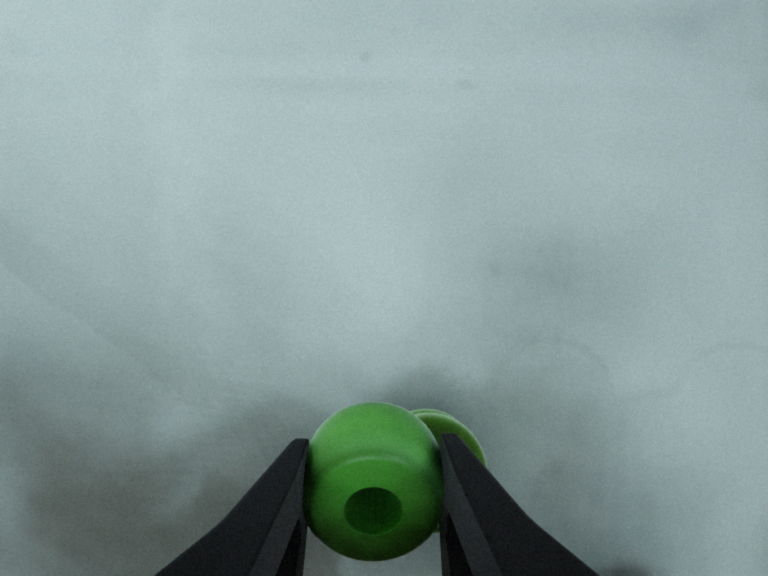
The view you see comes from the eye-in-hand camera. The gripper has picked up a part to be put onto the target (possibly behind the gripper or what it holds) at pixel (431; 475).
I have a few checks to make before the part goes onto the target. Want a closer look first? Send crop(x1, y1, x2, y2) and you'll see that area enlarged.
crop(200, 216, 560, 576)
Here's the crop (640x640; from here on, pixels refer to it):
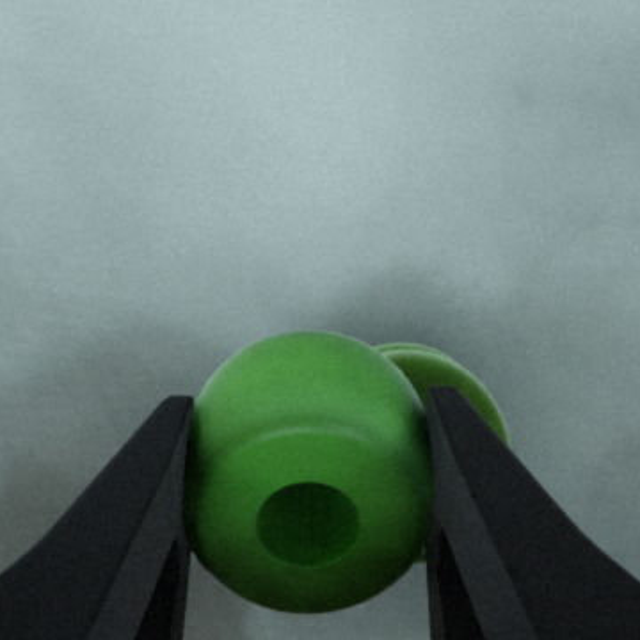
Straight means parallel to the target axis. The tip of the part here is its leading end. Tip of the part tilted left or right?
Left
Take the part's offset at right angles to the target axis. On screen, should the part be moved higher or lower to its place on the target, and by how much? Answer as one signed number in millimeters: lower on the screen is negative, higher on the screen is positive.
-7.4 mm
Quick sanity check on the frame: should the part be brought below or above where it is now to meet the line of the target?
Below
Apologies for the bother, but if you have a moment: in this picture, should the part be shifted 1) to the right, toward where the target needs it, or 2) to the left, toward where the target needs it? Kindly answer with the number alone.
1
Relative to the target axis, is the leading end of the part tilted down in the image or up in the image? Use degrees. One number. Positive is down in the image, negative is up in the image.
-29
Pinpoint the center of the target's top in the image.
[412, 462]
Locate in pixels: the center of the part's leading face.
[308, 417]
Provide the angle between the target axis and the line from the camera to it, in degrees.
9 degrees
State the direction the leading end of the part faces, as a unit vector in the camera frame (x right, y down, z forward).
[-0.02, -0.32, 0.95]
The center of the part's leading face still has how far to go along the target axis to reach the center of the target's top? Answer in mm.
Unclear from nearly end-on: probably 7 to 21 mm. A side view would settle it.
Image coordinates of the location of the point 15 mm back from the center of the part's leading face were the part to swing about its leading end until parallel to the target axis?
[300, 433]
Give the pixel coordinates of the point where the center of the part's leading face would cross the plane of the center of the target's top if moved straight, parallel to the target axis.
[314, 405]
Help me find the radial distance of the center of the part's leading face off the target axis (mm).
15.1 mm
